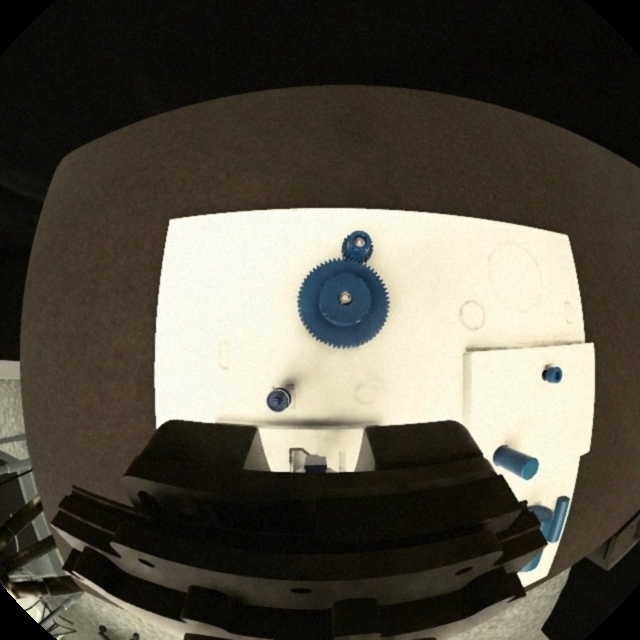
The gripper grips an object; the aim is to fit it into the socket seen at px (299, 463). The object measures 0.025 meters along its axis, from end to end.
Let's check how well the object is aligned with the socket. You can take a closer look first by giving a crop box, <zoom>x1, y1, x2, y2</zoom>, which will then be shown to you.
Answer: <zoom>270, 390, 370, 490</zoom>
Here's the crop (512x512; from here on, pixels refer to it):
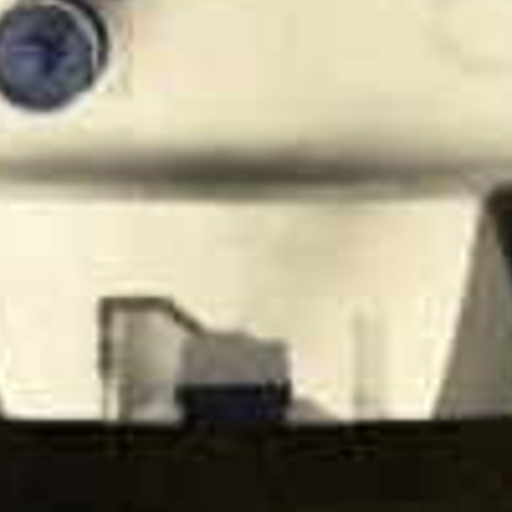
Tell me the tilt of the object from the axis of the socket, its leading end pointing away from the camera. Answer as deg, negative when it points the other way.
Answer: 2
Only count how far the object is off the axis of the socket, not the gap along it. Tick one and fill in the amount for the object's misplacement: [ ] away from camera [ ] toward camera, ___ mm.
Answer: Toward camera, 5.2 mm
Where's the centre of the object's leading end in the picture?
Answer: (236, 396)
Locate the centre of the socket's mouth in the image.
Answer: (152, 374)
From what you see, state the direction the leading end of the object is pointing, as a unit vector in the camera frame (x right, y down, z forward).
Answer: [-0.01, 0.17, 0.99]
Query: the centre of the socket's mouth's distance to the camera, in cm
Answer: 19.9 cm
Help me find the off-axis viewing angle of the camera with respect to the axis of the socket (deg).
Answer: 21
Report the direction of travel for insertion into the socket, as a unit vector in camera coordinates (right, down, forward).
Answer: [0.00, 0.14, 0.99]
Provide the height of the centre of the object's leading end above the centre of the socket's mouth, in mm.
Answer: 17.6
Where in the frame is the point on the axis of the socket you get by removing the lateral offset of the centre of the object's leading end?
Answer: (141, 423)
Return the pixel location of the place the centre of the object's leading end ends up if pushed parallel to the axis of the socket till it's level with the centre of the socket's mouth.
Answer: (238, 348)
